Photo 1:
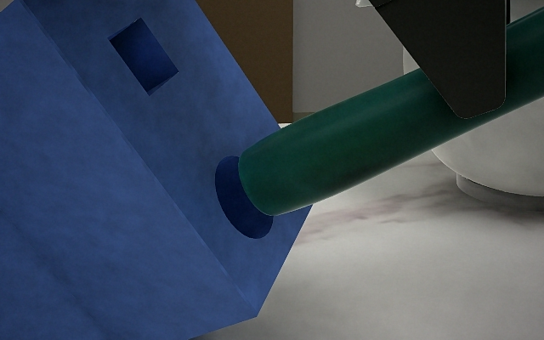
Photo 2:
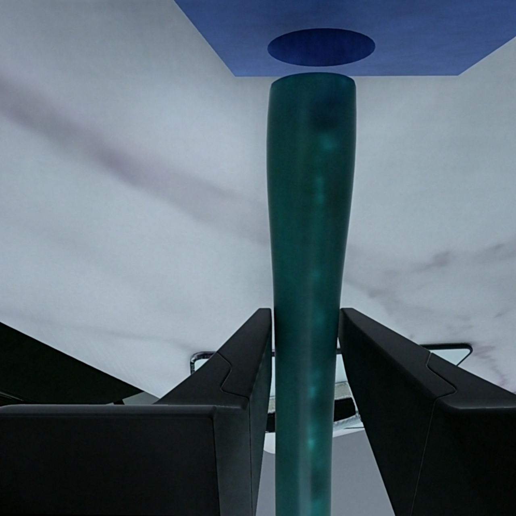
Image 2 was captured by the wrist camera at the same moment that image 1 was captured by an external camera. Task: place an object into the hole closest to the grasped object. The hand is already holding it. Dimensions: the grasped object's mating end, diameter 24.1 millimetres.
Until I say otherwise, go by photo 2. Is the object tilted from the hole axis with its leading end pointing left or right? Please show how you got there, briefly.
Leading end at (311, 81)
50 mm back along its center line: (308, 267)
If it were straight, that would be at (299, 267)
The difference has a component of 9.2 px right
At about 3.4 px/mm, that's 9.2 / 3.4 = 2.7 mm
Its rear end leans asin(2.7 / 50) = 3° that way, so its leading end points left
Answer: Left
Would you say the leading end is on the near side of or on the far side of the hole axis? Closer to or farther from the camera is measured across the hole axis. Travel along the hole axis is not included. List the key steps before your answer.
Photo 2: leading end at (311, 81), hole at (320, 50)
Photo 1: leading end at (259, 183), hole at (245, 196)
Let g be the gap along the axis, d the offset away from photo 2's camera, and s the offset to the right in photo 2
s ≈ -1.5 mm
In photo 2 it looks 6.9 mm out along the axis: 0.95 g + 0.3 d = 6.9
In photo 1 it looks -1.9 mm across the axis (down is positive): 0.95 d - 0.31 s = -1.9
Solving: g = 8.0 mm, d = -2.5 mm
Answer: Near side
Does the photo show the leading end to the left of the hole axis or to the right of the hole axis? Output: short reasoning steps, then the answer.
Leading end at (311, 81), hole at (320, 50)
Gap along the axis ≈ 8.0 mm
Pushed straight in, it lands at (314, 46)
Its miss has a component of 6.1 px left
Scale that way ≈ 3.95 px/mm
Offset = 6.1 / 3.95 = 1.5 mm
Answer: Left
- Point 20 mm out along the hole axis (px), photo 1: (296, 173)
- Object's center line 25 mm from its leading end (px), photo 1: (328, 150)
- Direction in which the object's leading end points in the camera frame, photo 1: [-0.79, 0.39, 0.47]
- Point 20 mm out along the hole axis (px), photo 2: (314, 132)
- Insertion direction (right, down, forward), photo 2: [0.04, -0.97, -0.25]
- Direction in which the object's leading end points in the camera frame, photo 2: [-0.02, -0.97, -0.25]
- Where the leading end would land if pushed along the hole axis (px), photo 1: (239, 192)
